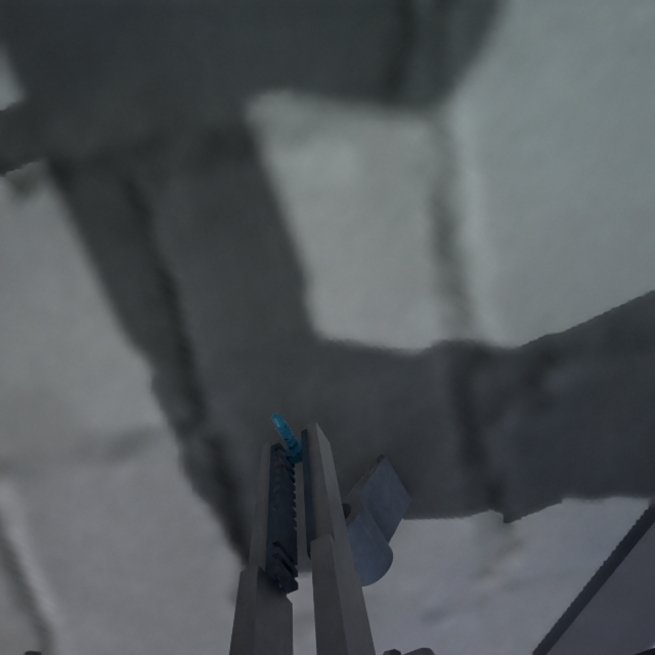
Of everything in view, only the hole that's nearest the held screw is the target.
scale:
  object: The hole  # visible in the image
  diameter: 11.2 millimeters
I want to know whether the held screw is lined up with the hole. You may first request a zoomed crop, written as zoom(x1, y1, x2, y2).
zoom(250, 410, 420, 580)
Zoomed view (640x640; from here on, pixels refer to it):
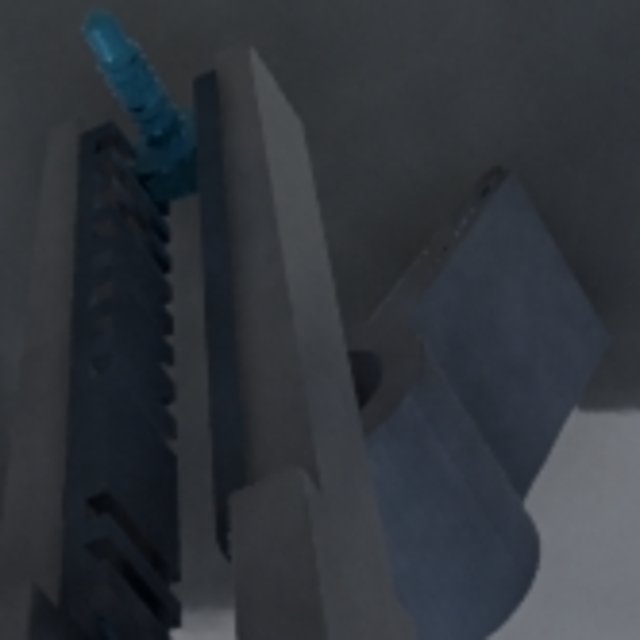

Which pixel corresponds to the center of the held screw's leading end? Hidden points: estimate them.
(193, 177)

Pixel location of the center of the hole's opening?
(334, 391)

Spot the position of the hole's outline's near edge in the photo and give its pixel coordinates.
(351, 417)

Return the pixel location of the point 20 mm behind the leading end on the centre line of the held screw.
(93, 16)

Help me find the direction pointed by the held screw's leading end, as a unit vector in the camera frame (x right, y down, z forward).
[0.48, 0.85, 0.22]

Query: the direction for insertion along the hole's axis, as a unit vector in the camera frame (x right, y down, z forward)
[0.49, 0.85, 0.20]

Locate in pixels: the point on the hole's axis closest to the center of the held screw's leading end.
(209, 193)

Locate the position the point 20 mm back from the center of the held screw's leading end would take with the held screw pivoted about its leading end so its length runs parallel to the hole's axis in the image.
(91, 16)

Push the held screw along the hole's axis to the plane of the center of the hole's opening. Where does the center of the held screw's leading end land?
(315, 369)

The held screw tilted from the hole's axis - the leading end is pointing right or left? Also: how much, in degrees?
0°

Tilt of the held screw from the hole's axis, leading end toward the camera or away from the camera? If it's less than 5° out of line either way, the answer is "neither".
neither

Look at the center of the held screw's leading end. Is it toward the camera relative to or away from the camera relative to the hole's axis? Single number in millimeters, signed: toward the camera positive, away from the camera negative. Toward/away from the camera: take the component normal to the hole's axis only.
-5.4

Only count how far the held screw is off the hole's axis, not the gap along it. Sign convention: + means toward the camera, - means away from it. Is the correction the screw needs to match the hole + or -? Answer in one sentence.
The correction is +.
